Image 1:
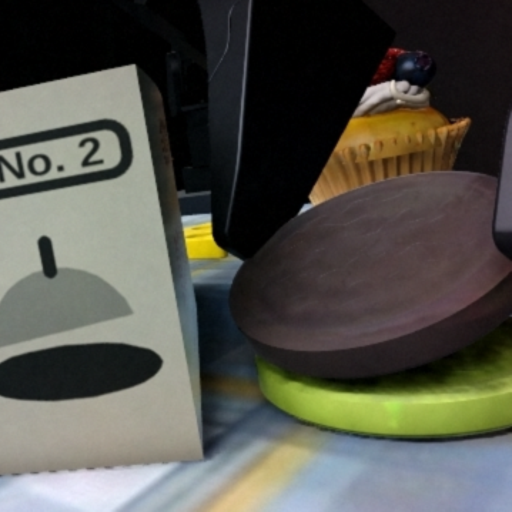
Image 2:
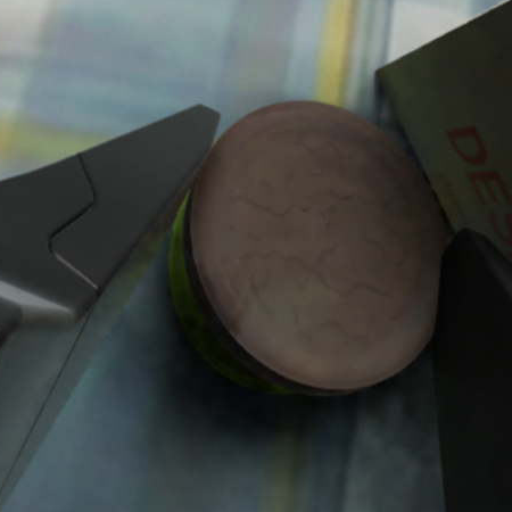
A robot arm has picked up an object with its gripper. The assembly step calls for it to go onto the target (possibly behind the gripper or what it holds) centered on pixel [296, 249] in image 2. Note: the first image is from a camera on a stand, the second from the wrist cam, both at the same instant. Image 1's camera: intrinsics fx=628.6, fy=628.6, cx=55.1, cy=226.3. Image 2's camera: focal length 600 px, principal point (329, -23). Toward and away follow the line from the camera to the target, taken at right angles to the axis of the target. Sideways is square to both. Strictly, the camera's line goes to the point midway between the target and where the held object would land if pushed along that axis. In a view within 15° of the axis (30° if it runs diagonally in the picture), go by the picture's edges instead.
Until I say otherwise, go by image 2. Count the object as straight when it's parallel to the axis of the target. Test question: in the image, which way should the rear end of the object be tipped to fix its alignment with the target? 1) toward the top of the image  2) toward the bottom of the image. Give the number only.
2

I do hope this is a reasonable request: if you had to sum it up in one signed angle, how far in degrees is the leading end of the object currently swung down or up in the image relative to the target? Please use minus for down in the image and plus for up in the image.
-23°

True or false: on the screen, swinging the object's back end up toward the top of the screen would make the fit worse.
True

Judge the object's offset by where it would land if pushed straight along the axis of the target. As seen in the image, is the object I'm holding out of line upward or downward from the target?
upward

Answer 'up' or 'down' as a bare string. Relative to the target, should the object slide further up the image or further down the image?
down

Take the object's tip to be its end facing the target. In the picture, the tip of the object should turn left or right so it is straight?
right

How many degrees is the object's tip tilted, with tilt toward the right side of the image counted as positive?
-9°

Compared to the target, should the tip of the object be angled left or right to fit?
Right.
